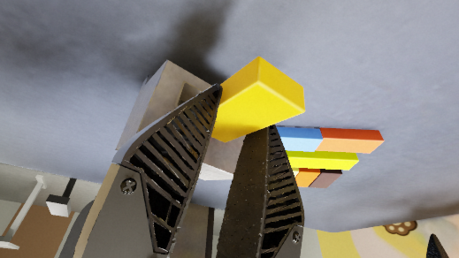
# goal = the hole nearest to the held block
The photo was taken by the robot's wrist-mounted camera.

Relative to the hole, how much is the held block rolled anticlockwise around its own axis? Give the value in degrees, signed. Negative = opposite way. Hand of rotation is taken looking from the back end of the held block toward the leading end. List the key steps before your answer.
Across its leading end, its midline runs from [188, 115] to [226, 133]
Matched to the hole, that would run from [188, 115] to [226, 133]
So it's rolled about 0°
Final answer: 0
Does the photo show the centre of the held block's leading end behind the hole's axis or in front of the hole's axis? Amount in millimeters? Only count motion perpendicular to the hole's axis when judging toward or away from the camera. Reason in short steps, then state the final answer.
Leading end at [208, 124], hole at [201, 104]
Gap along the axis ≈ 13.2 mm
Pushed straight in, it lands at [197, 129]
Its miss has a component of 14.5 px toward the viewer
Scale that way ≈ 1.21 px/mm
Offset = 14.5 / 1.21 = 12.0 mm
Final answer: in front, 12.0 mm
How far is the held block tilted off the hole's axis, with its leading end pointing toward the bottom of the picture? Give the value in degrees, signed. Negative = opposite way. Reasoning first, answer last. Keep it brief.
Leading end at [208, 124]
50 mm back along its center line: [269, 91]
If it were straight, that would be at [271, 99]
The difference has a component of 7.6 px toward the top of the picture
At about 2.3 px/mm, that's 7.6 / 2.3 = 3.3 mm
Its back end leans asin(3.3 / 50) = 4° that way, so its leading end points toward the bottom of the picture
Final answer: 4
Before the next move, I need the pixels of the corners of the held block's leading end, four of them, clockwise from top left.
[191, 105], [228, 123], [225, 143], [185, 126]
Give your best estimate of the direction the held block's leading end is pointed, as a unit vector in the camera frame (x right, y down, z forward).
[-0.56, 0.38, 0.74]
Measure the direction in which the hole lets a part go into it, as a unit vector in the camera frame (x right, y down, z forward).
[-0.57, 0.31, 0.76]
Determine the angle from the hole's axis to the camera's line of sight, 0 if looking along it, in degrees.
37°
